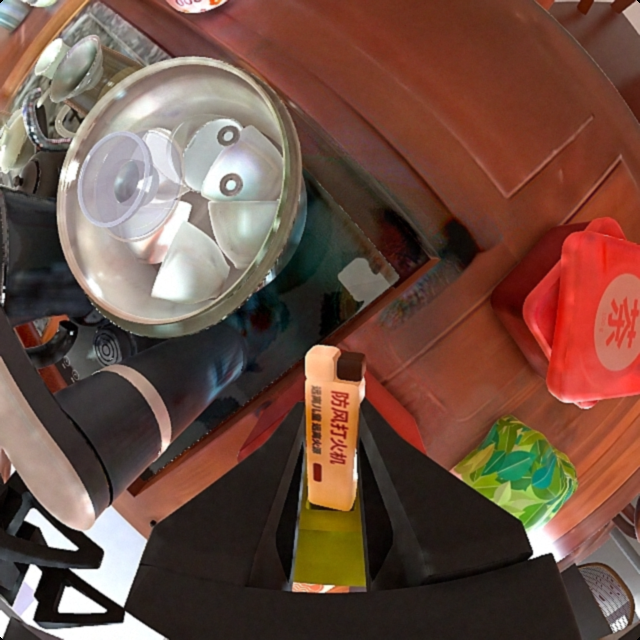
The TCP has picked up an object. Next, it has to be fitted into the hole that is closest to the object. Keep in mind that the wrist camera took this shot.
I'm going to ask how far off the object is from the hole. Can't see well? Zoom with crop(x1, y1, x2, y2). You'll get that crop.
crop(220, 350, 440, 570)
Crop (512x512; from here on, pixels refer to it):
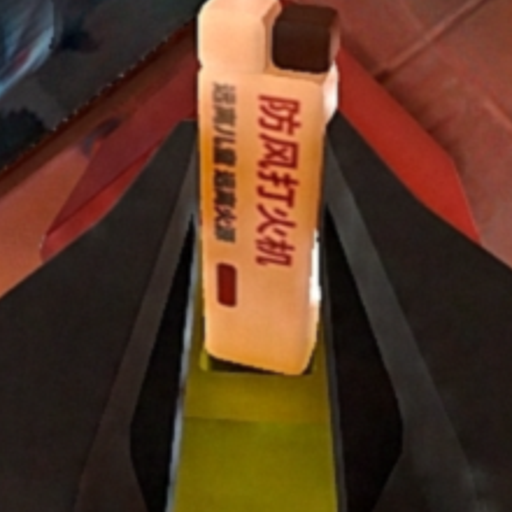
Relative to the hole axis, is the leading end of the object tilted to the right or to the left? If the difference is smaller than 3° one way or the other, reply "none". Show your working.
Leading end at (260, 352)
50 mm back along its center line: (267, 137)
If it were straight, that would be at (260, 124)
The difference has a component of 6.8 px to the right
At about 6.39 px/mm, that's 6.8 / 6.39 = 1.1 mm
Its back end leans asin(1.1 / 50) = 1° that way, so its leading end points to the left
Answer: none
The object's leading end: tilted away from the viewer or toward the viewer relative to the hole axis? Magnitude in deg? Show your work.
Leading end at (260, 352)
50 mm back along its center line: (267, 137)
If it were straight, that would be at (260, 124)
The difference has a component of 12.2 px toward the viewer
At about 2.8 px/mm, that's 12.2 / 2.8 = 4.4 mm
Its back end leans asin(4.4 / 50) = 5° that way, so its leading end points away from the viewer
Answer: Away, 5°
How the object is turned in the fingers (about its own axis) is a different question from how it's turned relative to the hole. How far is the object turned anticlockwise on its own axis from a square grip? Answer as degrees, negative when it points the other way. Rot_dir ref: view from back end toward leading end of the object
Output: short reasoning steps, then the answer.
Across its leading end, its midline runs from (213, 341) to (308, 362)
Square in the fingers, that would run from (210, 351) to (309, 351)
So it's rolled about 17° clockwise
Answer: -17
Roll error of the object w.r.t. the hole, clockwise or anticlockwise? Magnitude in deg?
Clockwise, 12°
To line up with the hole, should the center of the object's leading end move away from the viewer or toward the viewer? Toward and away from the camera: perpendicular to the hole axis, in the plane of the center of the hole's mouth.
Away
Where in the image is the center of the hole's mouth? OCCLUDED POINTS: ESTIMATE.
(259, 352)
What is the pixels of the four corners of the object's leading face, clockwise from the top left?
(222, 324), (314, 344), (301, 380), (205, 358)
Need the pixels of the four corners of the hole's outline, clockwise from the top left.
(206, 328), (317, 333), (316, 375), (197, 369)
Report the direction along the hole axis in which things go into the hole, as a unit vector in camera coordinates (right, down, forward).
[0.02, 0.98, 0.18]
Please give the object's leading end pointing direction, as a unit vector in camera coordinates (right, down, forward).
[0.00, 0.96, 0.27]
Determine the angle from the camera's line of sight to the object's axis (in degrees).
41°
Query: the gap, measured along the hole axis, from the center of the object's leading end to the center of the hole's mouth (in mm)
2.7 mm
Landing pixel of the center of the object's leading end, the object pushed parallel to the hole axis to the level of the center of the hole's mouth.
(260, 361)
